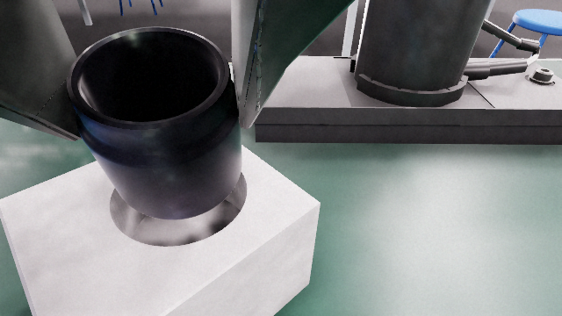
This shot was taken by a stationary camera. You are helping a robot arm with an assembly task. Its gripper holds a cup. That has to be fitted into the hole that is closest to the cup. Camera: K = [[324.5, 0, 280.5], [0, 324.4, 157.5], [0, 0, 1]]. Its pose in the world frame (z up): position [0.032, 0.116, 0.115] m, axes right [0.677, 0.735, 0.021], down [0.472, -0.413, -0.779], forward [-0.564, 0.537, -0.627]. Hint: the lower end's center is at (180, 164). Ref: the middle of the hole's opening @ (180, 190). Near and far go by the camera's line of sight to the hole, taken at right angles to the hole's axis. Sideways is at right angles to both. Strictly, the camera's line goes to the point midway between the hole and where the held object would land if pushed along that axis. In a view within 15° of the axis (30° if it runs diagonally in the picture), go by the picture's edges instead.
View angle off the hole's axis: 47 degrees
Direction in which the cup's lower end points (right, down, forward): [-0.07, 0.59, 0.81]
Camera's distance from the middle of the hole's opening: 10.3 cm
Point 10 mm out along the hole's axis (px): (174, 165)
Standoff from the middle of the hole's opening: 5 mm
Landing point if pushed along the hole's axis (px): (183, 177)

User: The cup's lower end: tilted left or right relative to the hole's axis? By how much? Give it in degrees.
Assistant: Right, 3 degrees

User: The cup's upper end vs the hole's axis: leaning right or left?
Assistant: Left

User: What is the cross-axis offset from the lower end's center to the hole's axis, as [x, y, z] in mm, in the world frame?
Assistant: [4.7, -3.5, 0.0]

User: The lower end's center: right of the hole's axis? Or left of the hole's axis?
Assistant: Right

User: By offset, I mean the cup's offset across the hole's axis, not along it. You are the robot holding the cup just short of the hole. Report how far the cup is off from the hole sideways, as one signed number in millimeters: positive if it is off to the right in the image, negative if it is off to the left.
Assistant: +2 mm

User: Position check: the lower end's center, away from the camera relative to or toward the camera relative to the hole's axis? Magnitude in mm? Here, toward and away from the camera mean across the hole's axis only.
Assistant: Away, 6 mm

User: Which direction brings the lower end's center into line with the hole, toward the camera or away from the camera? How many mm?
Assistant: Toward, 6 mm

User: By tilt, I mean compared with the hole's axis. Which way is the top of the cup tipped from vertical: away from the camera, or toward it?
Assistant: toward

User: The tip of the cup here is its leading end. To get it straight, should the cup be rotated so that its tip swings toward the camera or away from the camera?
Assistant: Toward the camera

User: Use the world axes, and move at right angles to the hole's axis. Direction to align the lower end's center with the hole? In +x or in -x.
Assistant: +x

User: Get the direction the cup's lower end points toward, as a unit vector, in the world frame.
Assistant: [-0.22, 0.14, -0.96]

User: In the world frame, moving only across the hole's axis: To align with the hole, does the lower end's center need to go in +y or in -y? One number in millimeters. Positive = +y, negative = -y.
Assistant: -3
